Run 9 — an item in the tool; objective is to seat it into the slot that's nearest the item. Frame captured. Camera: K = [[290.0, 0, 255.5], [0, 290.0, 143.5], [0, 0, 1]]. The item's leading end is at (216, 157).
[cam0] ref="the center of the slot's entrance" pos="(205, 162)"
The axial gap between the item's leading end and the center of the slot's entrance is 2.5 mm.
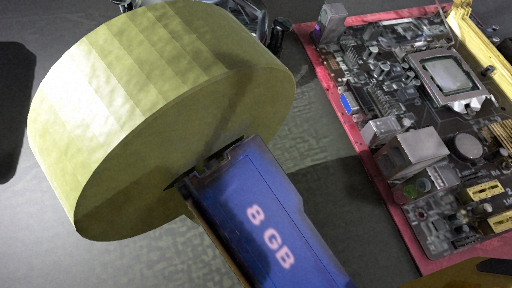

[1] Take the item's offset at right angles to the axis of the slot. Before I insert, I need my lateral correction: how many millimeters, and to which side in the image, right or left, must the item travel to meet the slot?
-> 4 mm, left

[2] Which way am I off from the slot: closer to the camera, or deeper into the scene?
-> Closer to the camera.

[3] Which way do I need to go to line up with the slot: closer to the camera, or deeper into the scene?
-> Deeper into the scene.

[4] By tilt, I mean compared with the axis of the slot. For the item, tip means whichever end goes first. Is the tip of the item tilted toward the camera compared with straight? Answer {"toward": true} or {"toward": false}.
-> {"toward": true}

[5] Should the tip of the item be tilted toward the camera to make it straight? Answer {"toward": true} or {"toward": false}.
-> {"toward": false}
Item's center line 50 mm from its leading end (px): (301, 280)
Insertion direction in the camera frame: [-0.63, -0.72, 0.29]
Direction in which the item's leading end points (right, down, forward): [-0.57, -0.82, 0.01]
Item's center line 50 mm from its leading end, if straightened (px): (320, 286)
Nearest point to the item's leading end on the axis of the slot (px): (210, 168)
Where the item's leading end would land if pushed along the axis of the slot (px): (211, 151)
